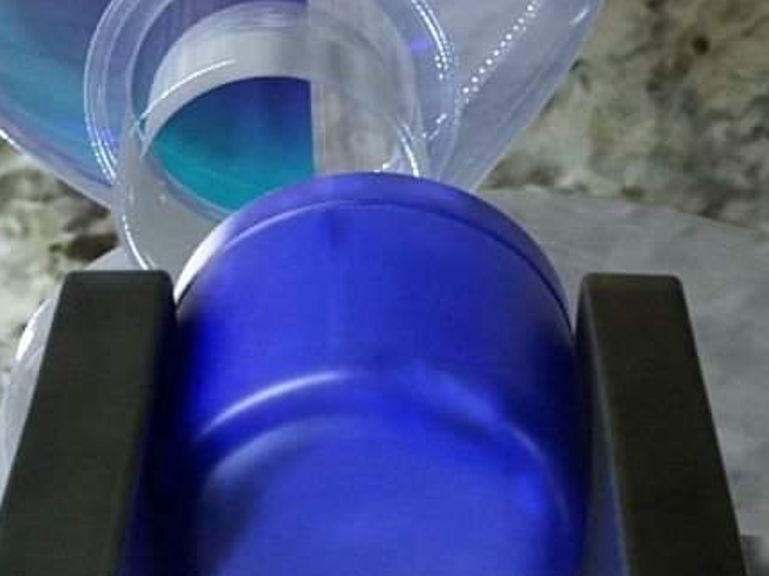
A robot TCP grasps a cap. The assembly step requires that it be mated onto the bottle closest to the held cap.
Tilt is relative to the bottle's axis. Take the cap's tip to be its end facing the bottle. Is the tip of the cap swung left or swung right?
It's swung right.

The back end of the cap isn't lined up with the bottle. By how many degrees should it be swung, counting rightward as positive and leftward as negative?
+3°

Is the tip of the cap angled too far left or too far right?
Too far right

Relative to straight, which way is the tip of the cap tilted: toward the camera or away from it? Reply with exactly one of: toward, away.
toward

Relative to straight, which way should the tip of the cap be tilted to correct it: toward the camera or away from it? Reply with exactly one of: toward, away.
away

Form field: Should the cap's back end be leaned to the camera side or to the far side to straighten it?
The back end should be leaned 5° to the camera side.

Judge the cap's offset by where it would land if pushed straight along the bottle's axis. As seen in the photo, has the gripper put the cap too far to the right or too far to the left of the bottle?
It has put it too far to the right.

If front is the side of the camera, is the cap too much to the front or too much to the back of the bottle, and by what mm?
Too much to the back, 7.3 mm.
